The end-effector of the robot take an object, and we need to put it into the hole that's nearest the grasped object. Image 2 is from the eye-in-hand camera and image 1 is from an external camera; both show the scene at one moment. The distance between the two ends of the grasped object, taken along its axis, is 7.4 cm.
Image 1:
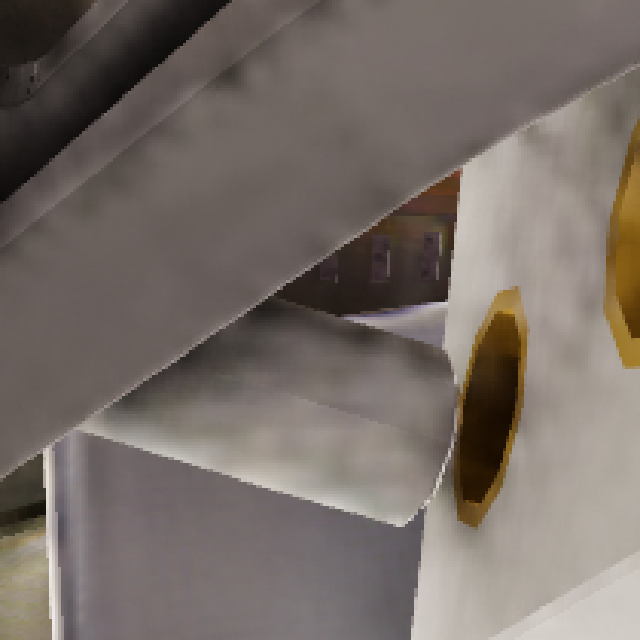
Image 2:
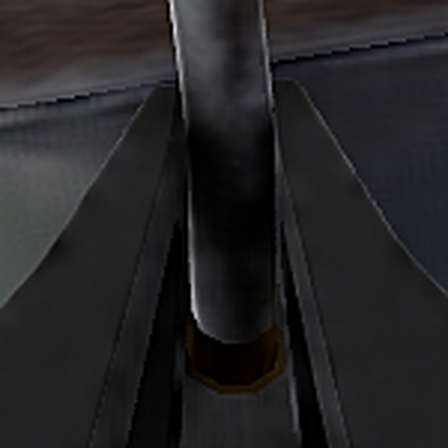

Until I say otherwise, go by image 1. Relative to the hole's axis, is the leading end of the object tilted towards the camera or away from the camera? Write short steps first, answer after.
If it were straight, the object would be seen about 78° from end-on
It's seen about 69° from end-on
Its rear end leans 78 - 69 = 9° towards the camera, so its leading end points away from the camera
So: Away
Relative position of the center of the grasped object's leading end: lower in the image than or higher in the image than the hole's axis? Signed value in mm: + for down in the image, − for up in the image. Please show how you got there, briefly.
Leading end at [422, 437], hole at [487, 405]
Gap along the axis ≈ 3.1 mm
Pushed straight in, it lands at [470, 447]
Its miss has a component of 44.6 px down in the image
Scale that way ≈ 16.38 px/mm
Offset = 44.6 / 16.38 = 2.7 mm
So: +2.7
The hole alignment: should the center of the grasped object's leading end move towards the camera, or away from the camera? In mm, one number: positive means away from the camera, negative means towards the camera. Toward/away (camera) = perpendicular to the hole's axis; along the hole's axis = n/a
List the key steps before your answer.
Image 1: leading end at [422, 437], hole at [487, 405]
Image 2: leading end at [234, 309], hole at [232, 346]
Let g be the gap along the axis, d the offset away from image 1's camera, and s the offset downward in image 1
s ≈ 2.7 mm
In image 1 it looks 3.5 mm out along the axis: 0.97 g + 0.25 d = 3.5
In image 2 it looks -0.1 mm across the axis (right is positive): 0.77 d - 0.64 s = -0.1
Solving: g = 3.1 mm, d = 2.1 mm
So: -2.1
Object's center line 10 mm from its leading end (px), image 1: [270, 392]
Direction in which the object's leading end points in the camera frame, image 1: [0.89, 0.29, 0.35]
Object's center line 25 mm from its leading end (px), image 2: [228, 189]
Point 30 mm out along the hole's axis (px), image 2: [244, 170]
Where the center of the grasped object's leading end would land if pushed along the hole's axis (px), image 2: [233, 325]
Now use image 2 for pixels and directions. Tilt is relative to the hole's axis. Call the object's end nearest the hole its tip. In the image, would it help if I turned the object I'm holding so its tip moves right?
No
